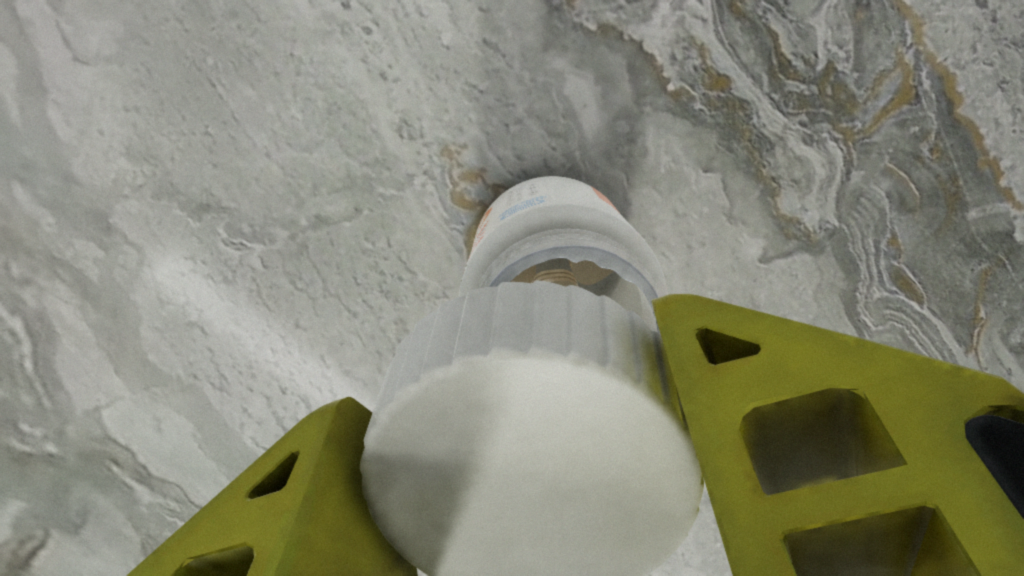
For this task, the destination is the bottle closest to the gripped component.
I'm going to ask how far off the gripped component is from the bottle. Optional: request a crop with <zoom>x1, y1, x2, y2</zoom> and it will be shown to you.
<zoom>340, 116, 800, 576</zoom>
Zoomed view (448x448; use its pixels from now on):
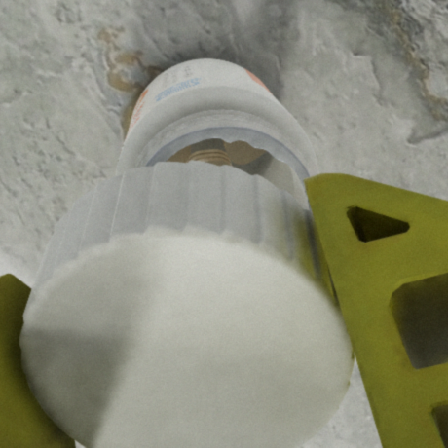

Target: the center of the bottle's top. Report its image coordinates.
[224, 221]

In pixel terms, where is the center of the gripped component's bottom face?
[188, 290]

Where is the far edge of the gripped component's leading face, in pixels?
[207, 396]

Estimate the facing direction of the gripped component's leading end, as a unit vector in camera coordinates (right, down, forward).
[0.06, -0.48, 0.88]

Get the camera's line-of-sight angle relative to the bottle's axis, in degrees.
20°

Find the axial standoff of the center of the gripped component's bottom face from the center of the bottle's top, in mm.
31.0 mm

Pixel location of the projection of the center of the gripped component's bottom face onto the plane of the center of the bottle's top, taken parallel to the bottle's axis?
[185, 218]

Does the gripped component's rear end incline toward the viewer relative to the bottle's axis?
no

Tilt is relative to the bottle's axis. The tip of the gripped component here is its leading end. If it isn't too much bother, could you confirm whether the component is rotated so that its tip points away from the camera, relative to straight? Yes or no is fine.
No

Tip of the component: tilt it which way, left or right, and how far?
5° to the left

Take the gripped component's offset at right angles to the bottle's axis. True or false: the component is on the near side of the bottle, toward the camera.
True

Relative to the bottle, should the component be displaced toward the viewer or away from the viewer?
Away from the viewer
